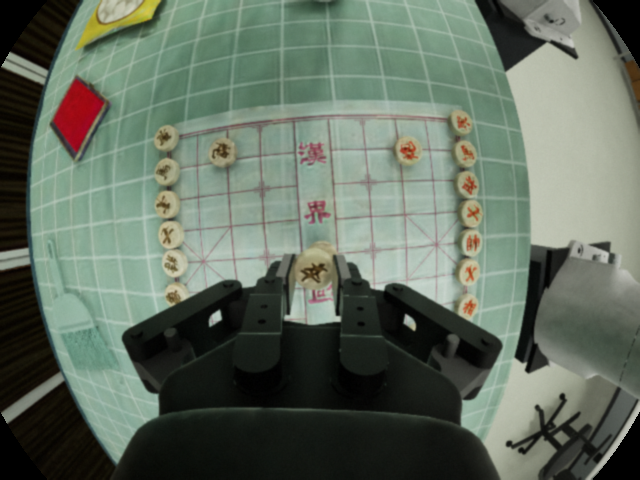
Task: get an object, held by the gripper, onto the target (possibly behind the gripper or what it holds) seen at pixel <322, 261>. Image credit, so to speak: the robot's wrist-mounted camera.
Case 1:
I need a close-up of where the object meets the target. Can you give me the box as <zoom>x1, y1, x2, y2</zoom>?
<zoom>250, 200, 350, 300</zoom>
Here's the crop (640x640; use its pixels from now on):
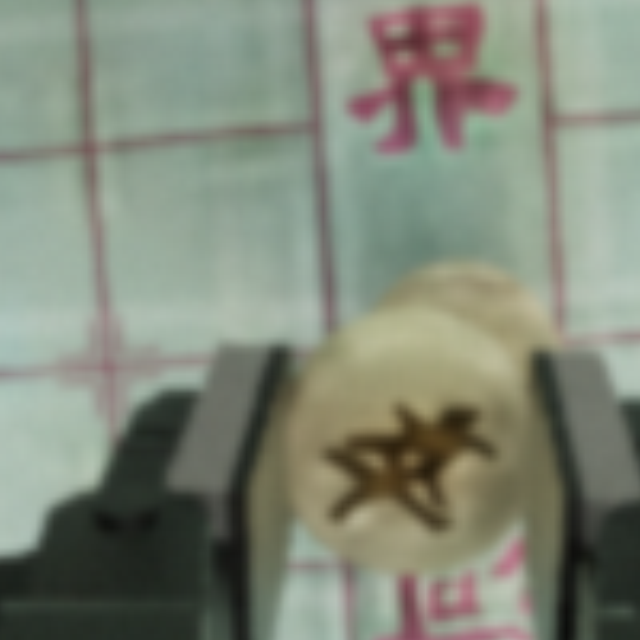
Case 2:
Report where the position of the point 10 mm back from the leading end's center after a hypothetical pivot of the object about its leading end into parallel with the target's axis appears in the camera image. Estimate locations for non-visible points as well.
(407, 443)
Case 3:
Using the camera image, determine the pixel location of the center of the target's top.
(463, 393)
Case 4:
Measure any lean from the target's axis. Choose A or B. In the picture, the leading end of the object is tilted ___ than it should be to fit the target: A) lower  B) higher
B
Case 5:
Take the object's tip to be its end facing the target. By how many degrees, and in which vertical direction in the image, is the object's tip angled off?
12° up
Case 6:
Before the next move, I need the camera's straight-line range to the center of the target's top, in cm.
17.9 cm
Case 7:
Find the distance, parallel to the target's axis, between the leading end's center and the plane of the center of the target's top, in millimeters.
Can't tell exactly when looking along the axis: roughly 5 to 24 mm. A look from the side would help.
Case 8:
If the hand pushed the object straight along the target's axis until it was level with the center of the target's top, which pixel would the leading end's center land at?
(412, 389)
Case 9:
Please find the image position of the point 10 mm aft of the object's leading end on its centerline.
(408, 464)
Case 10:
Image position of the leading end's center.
(409, 423)
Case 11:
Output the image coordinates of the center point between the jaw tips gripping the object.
(408, 467)
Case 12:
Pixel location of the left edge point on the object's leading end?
(284, 423)
